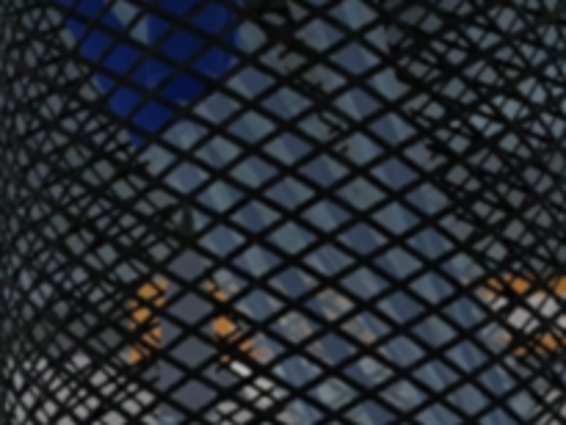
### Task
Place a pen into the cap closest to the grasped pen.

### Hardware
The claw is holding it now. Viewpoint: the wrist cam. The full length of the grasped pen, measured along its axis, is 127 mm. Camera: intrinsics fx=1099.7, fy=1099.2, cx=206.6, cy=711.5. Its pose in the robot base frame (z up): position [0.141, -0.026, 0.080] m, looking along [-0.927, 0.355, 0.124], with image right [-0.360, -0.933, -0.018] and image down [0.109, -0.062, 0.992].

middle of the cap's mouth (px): [186, 87]
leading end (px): [187, 196]
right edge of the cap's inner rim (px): [218, 88]
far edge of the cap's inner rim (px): [186, 100]
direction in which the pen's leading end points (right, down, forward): [0.01, -0.97, -0.25]
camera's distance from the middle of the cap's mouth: 15.0 cm
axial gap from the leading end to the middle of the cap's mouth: 0.0136 m
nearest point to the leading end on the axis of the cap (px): [184, 207]
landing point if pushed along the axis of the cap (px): [189, 72]
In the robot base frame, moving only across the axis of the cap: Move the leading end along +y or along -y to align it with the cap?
+y
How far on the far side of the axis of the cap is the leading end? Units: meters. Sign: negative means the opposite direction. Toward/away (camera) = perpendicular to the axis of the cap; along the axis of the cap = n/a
-0.0038
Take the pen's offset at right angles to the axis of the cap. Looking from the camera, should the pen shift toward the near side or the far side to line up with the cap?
Far side
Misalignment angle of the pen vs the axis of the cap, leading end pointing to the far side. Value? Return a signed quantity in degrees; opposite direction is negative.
-7
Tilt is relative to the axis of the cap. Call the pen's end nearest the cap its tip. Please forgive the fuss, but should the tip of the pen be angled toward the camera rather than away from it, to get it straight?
No
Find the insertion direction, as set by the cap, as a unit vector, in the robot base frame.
[0.00, 0.00, -1.00]
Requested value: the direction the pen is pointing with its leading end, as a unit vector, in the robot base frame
[0.12, -0.04, -0.99]
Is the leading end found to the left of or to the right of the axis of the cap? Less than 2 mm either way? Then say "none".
none
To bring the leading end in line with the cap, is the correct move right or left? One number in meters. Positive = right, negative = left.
-0.0003
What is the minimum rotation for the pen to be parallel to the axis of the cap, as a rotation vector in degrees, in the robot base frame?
[2, 7, 0]
